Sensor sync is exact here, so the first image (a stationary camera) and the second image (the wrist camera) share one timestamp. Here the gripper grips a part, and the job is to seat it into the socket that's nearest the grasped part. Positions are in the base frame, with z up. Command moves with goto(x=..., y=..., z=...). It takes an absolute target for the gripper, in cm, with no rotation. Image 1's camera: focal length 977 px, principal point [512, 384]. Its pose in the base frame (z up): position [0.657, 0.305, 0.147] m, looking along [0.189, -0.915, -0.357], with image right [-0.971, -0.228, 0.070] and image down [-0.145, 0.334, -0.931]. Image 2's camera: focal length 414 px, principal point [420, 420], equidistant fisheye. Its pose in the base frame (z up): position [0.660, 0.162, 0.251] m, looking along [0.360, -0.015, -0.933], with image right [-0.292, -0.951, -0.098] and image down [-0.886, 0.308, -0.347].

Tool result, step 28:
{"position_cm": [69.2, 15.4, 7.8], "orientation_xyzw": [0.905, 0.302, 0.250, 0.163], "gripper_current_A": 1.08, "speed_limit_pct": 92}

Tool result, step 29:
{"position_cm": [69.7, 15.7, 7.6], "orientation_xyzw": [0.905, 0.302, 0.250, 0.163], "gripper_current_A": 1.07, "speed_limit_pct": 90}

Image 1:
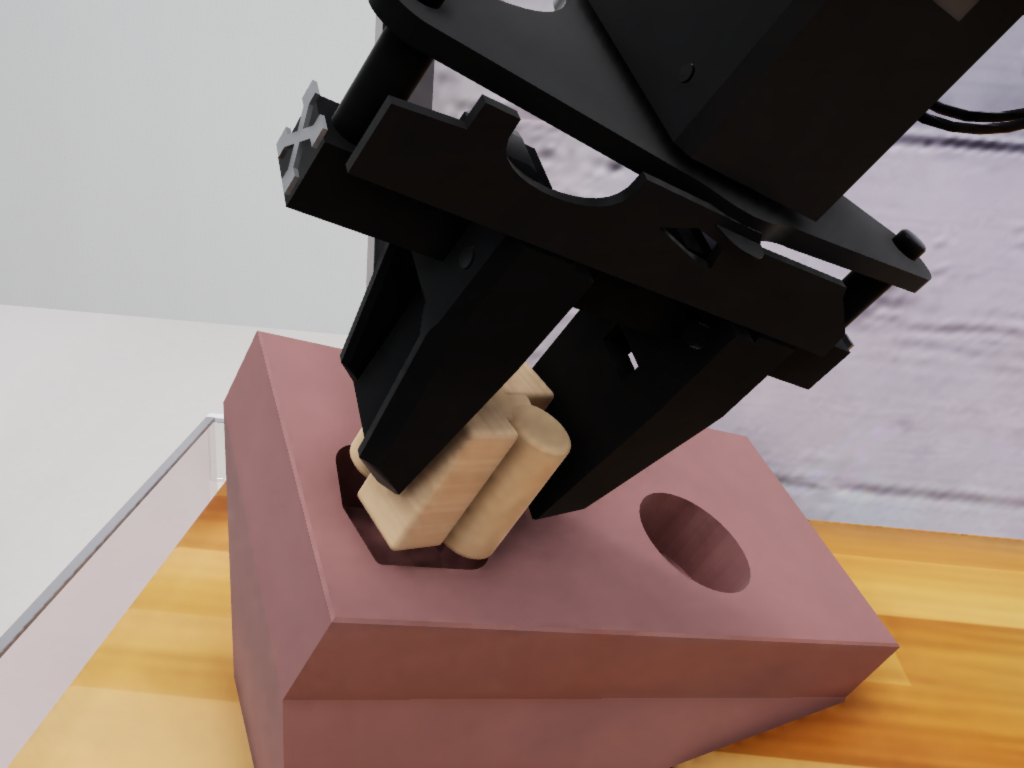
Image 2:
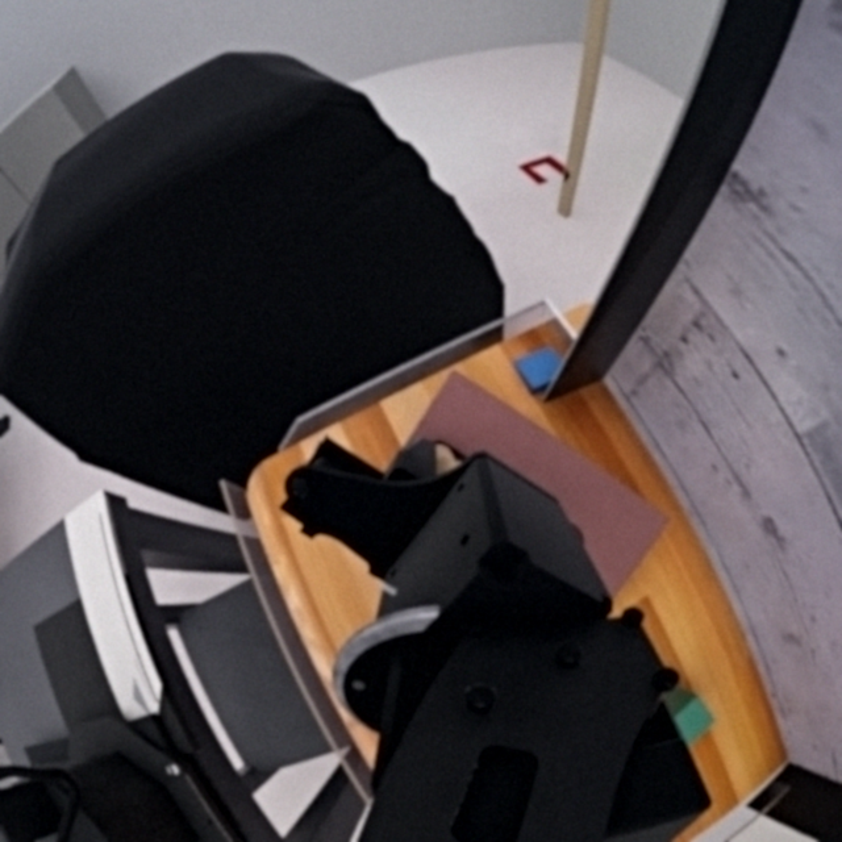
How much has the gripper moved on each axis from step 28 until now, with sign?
[0.5, 0.3, -0.2]
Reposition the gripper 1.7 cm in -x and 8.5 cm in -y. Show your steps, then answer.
Now at [69.7, 15.7, 7.6]
Move by [-1.7, -8.5, 0.0]
x: 69.7 - 1.7 = 68.0
y: 15.7 - 8.5 = 7.2
z: 7.6 + 0.0 = 7.6
So: goto(x=68.0, y=7.2, z=7.6)
